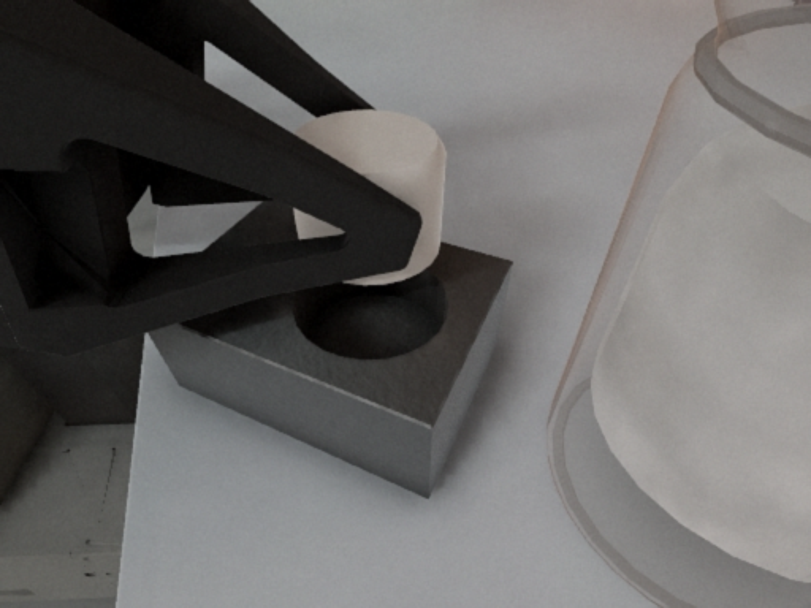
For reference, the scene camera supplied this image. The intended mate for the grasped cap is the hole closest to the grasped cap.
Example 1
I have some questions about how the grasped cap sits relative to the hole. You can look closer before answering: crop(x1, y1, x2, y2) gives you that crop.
crop(160, 90, 530, 460)
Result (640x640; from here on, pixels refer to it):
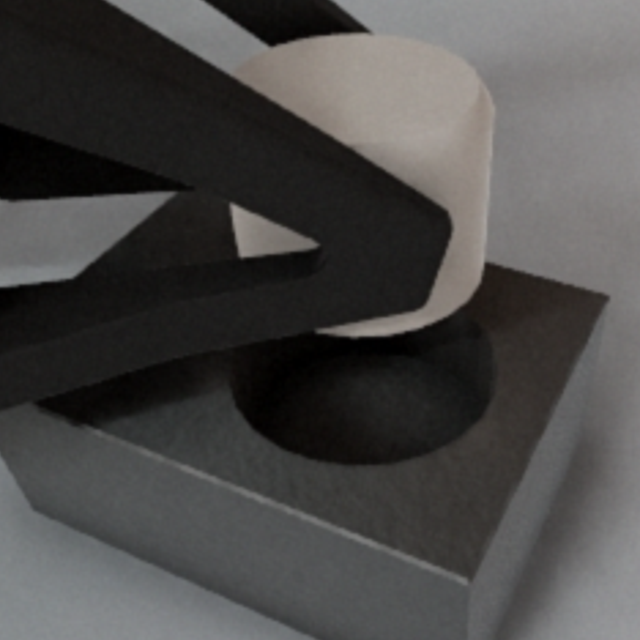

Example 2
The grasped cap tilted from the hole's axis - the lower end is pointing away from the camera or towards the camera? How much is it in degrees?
Towards, 1°

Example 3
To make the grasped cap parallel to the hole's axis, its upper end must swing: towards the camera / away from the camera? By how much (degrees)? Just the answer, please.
Towards, 1°

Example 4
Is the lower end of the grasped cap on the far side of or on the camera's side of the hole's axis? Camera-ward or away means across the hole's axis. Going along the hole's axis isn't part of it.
Far side

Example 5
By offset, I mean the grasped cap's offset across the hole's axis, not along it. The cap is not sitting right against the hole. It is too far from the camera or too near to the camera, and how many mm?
Too far from the camera, by 9.0 mm.

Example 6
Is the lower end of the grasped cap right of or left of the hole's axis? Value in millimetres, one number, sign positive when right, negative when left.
1.4

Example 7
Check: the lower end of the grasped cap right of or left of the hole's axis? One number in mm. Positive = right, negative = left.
1.4
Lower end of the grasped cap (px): (363,260)
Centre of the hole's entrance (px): (363,364)
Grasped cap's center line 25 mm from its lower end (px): (351,111)
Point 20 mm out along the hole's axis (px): (354,265)
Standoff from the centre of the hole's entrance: 14.0 mm
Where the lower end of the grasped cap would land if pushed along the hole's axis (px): (368,326)
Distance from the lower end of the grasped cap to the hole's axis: 9.1 mm
